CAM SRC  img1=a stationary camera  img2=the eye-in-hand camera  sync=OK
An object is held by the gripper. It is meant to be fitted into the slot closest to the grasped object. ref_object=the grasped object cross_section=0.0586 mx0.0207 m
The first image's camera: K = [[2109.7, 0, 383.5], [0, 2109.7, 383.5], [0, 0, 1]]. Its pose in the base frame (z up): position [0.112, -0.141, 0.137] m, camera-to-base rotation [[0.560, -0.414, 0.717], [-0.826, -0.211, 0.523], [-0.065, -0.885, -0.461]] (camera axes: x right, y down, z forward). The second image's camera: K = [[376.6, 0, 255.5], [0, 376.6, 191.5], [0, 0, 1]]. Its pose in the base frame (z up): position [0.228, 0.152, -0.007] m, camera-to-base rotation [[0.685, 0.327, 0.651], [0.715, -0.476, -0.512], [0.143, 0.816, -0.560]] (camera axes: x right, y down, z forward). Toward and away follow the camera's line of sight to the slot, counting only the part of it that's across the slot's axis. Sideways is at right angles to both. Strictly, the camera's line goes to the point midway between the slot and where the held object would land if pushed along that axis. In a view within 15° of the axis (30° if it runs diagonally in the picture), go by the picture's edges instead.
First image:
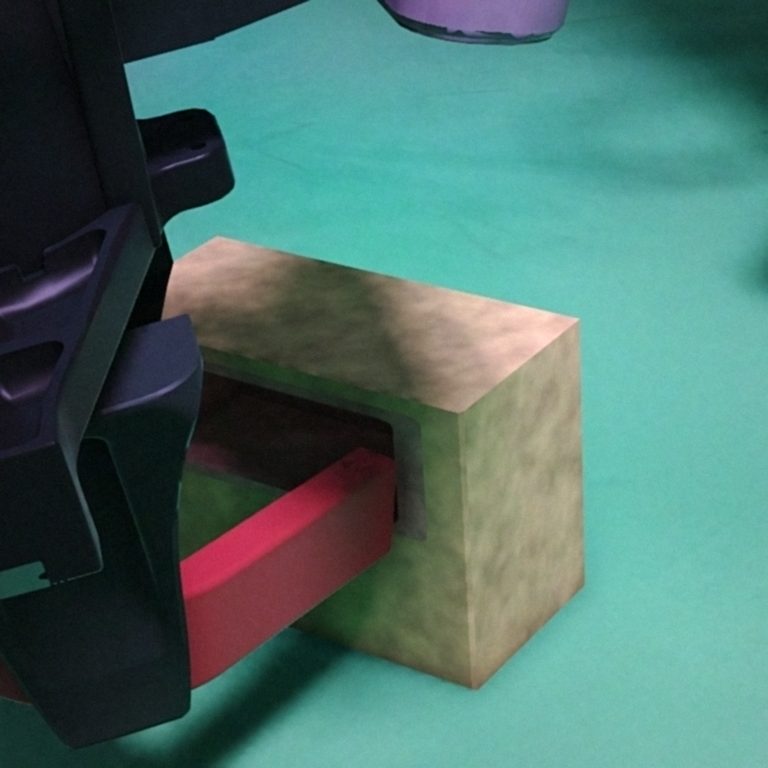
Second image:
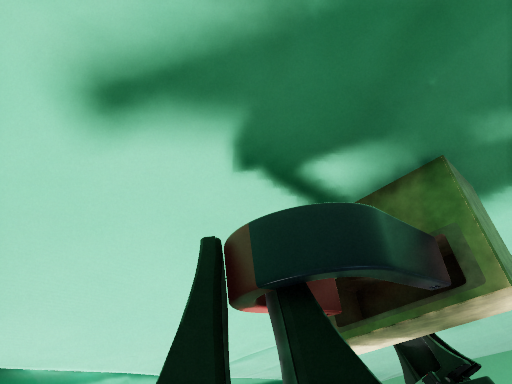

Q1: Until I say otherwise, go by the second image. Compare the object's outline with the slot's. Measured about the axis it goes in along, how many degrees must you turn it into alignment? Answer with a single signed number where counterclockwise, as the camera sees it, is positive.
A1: +5 degrees
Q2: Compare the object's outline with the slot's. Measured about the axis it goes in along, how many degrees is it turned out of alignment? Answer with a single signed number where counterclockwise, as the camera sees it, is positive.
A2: -5 degrees
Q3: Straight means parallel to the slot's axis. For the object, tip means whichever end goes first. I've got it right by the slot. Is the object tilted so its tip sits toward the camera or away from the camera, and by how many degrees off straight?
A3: Tip away from the camera, 3°
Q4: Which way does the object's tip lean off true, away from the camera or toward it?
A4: Away
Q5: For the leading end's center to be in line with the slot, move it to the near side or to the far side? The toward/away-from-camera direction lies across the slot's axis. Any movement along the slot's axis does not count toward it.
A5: Near side
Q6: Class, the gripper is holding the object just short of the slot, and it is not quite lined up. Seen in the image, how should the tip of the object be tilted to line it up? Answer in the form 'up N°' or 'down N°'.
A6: down 4°
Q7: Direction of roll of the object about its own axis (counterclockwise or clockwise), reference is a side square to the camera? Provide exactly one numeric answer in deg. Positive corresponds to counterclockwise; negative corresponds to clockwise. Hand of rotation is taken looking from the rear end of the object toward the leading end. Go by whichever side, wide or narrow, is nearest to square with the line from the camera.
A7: 26
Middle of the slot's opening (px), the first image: (267,437)
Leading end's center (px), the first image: (268,458)
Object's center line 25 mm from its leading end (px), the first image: (186,508)
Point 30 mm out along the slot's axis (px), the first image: (169,507)
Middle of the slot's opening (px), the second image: (387,283)
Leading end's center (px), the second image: (377,279)
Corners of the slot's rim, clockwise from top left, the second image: (326,283), (443,232), (468,283), (337,328)
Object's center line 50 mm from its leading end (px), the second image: (311,265)
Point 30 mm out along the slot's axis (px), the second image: (352,270)
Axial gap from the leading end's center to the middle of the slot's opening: 4 mm
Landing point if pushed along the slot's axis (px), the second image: (380,280)
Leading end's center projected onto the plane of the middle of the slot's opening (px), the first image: (279,450)
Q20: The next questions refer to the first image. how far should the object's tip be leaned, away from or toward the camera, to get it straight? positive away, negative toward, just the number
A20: -3°
